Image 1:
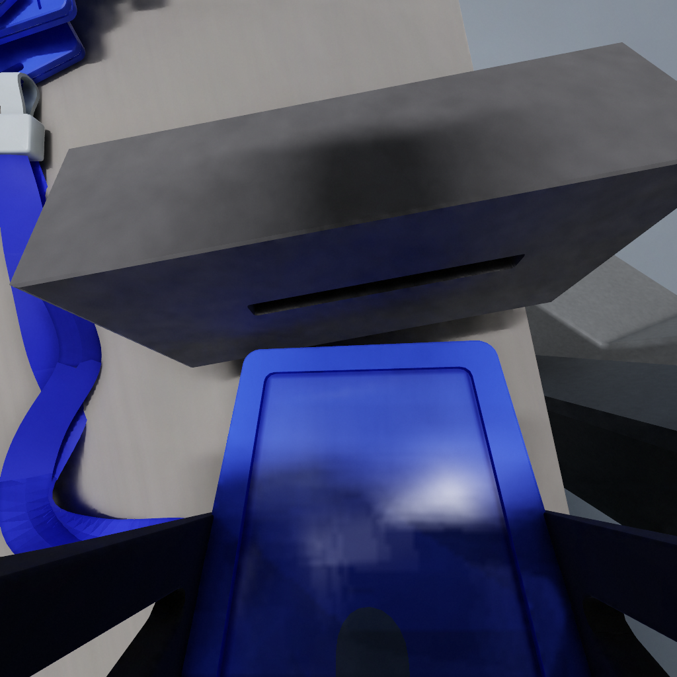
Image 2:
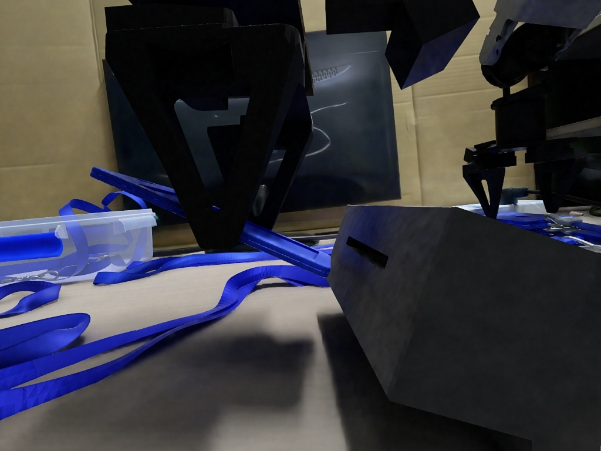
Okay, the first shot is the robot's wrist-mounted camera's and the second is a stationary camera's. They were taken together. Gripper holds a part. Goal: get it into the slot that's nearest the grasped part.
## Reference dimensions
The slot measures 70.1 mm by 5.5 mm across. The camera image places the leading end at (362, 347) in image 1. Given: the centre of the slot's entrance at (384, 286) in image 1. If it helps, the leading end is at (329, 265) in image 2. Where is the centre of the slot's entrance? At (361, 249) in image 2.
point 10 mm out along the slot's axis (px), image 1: (394, 320)
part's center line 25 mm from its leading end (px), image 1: (365, 441)
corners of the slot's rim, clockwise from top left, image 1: (246, 305), (526, 253), (513, 268), (254, 316)
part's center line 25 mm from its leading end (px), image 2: (283, 245)
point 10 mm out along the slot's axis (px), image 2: (341, 243)
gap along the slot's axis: 10.6 mm
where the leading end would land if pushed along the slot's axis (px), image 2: (350, 271)
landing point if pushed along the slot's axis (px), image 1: (355, 315)
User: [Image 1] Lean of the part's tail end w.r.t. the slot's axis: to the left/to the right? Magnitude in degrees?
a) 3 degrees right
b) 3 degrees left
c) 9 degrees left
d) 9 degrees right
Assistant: c
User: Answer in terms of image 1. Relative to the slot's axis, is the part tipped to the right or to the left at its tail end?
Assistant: left
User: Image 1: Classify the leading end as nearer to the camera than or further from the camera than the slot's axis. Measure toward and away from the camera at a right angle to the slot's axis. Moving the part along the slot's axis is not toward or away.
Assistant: further
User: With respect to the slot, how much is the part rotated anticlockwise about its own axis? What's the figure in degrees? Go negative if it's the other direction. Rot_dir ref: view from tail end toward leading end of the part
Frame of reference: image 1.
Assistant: 2
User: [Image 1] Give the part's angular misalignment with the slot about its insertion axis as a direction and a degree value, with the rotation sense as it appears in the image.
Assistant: anticlockwise 2 deg
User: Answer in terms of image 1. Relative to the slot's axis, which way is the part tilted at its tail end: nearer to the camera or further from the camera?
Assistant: nearer
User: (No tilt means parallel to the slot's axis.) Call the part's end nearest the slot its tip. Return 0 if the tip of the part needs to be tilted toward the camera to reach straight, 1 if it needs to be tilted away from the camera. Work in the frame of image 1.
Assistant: 0
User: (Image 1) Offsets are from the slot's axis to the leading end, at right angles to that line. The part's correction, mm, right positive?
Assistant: 9.7 mm
